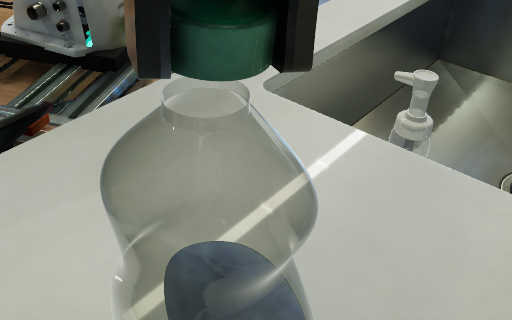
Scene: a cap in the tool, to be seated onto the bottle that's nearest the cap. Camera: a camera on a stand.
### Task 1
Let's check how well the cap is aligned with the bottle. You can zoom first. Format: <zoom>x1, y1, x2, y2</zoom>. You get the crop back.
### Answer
<zoom>110, 0, 370, 260</zoom>
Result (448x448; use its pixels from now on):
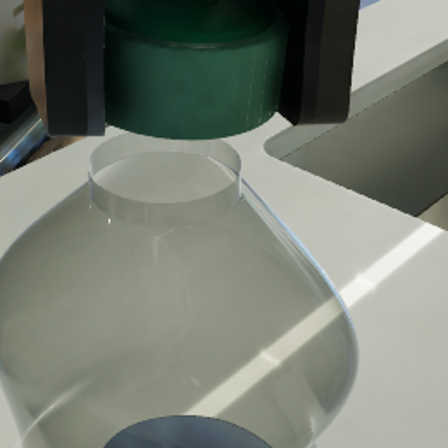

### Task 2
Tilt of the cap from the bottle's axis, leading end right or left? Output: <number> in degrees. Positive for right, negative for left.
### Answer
-4

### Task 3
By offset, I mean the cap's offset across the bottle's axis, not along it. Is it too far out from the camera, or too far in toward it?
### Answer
Too far in toward the camera, 2.5 mm.

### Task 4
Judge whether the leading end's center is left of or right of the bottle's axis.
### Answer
Right

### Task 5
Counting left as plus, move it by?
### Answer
1.7 mm

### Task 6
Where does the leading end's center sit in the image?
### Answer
(175, 89)

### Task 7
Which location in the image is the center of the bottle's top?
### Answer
(165, 187)

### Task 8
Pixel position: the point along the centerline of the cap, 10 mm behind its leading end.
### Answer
(180, 22)

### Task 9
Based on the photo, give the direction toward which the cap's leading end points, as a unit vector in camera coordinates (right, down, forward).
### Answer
[-0.11, 0.80, 0.59]

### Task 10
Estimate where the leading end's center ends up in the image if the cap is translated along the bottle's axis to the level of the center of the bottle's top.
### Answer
(176, 195)

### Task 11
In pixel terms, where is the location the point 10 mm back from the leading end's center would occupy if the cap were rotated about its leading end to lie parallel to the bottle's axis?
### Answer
(174, 21)
